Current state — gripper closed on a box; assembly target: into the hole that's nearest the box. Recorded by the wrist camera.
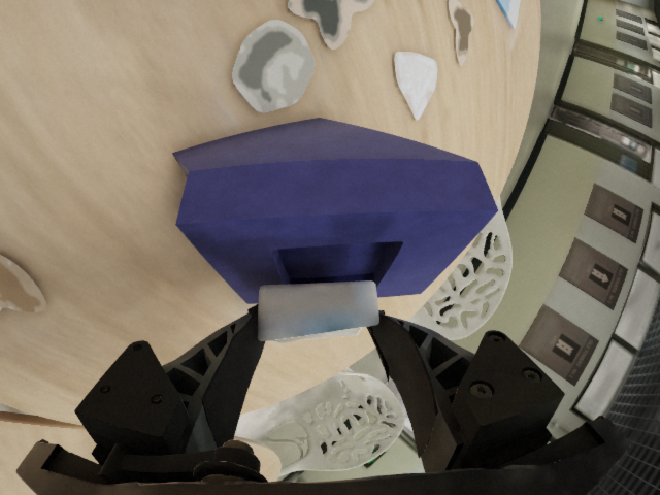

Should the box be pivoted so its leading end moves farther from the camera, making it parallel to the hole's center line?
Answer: Yes
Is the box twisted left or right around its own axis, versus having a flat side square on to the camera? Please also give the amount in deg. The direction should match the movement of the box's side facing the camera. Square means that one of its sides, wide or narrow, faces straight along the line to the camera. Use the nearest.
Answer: Left, 1°
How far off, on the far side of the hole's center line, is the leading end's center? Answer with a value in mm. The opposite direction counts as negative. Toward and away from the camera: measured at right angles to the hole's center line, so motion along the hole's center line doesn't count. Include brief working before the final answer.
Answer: Leading end at (318, 297), hole at (334, 274)
Gap along the axis ≈ 7.4 mm
Pushed straight in, it lands at (317, 284)
Its miss has a component of 8.7 px farther from the camera
Scale that way ≈ 0.65 px/mm
Offset = 8.7 / 0.65 = 13.4 mm
Answer: 13.4
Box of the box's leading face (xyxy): [256, 279, 375, 309]
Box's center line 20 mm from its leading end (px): (319, 335)
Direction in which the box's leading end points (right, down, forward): [-0.04, -0.92, 0.38]
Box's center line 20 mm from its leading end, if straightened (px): (320, 335)
